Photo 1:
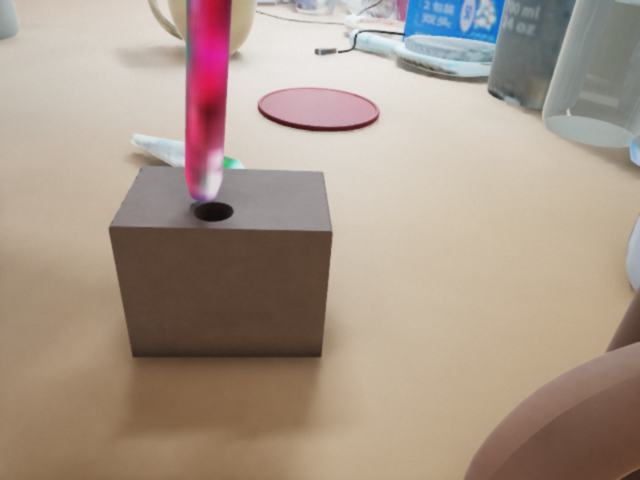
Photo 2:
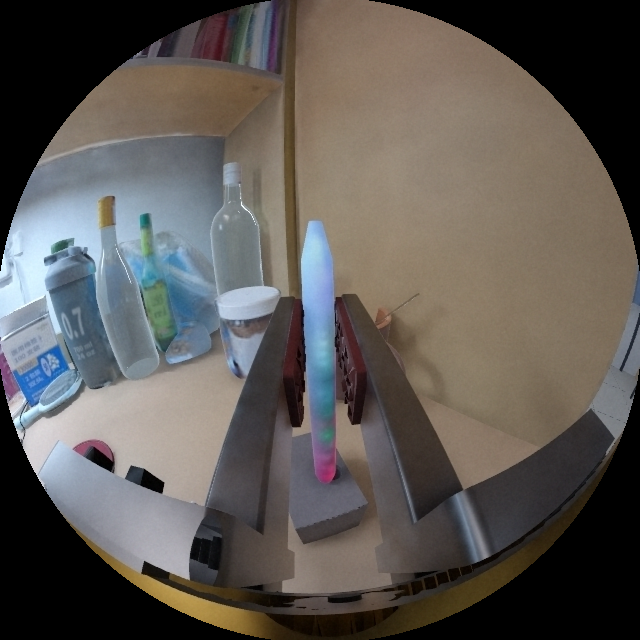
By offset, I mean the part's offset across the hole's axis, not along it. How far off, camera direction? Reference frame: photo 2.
5 mm too close to the camera.
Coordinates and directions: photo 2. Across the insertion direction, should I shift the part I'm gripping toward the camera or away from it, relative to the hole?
I should shift it away from the camera.
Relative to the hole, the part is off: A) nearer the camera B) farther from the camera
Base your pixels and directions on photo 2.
A
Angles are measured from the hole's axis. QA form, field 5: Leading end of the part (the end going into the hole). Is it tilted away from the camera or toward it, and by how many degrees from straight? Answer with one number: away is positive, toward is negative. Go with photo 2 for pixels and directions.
-5°
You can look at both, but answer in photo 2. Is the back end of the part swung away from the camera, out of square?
Yes
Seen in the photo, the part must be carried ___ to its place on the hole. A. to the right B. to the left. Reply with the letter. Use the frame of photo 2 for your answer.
A
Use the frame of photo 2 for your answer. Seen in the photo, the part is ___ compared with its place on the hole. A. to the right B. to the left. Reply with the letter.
B
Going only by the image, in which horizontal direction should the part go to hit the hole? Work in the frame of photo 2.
Rightward
